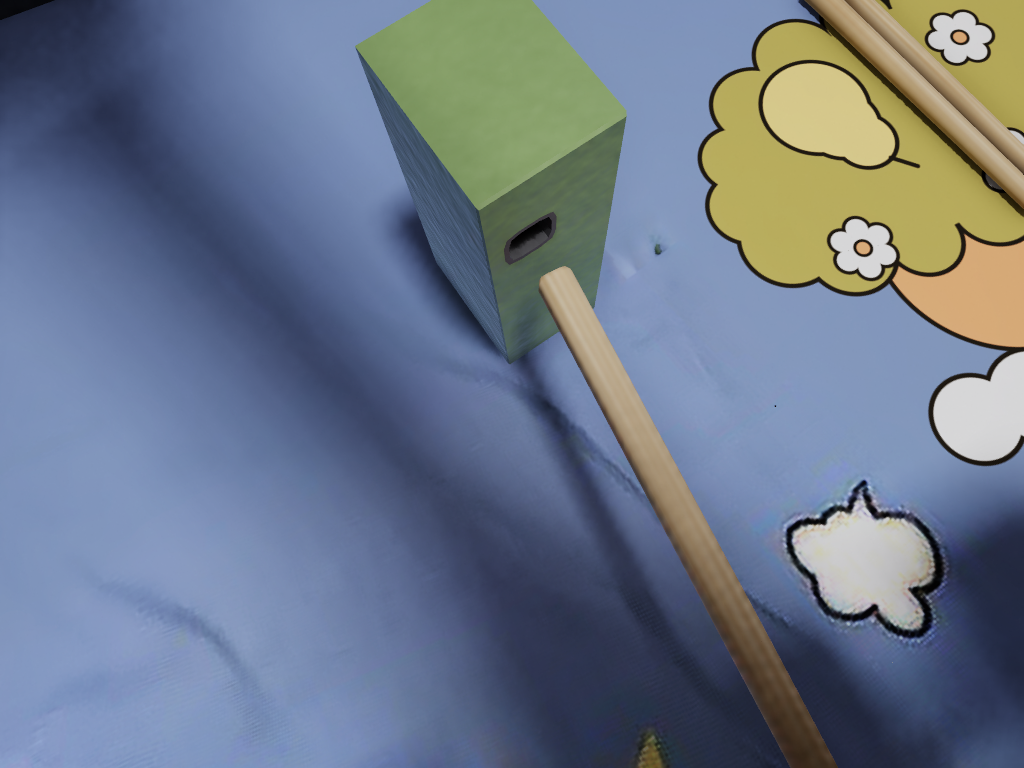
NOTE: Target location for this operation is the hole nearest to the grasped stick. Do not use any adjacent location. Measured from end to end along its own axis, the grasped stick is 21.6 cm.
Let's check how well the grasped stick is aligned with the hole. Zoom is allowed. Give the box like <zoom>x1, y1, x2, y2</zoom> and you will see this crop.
<zoom>450, 190, 660, 400</zoom>
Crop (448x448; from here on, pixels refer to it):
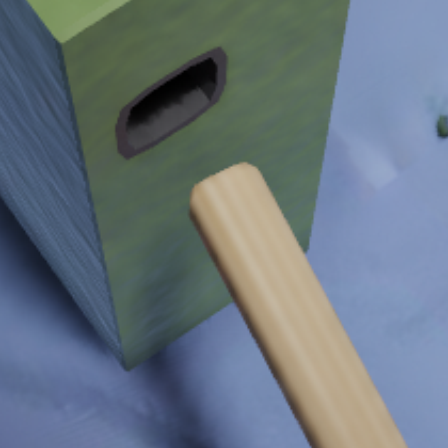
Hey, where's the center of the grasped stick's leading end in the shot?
(218, 183)
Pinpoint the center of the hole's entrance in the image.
(172, 104)
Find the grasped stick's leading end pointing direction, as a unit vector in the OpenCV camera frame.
[-0.44, -0.88, 0.19]
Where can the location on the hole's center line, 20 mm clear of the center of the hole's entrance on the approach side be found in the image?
(318, 296)
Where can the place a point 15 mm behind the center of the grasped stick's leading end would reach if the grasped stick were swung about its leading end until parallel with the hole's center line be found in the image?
(326, 326)
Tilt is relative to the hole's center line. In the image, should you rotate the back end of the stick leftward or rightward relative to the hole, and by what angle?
Rightward, 8.8°
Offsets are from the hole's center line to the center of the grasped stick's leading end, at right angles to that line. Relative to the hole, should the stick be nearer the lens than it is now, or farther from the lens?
Nearer
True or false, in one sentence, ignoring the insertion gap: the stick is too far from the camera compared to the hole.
True, it is too far from the camera.
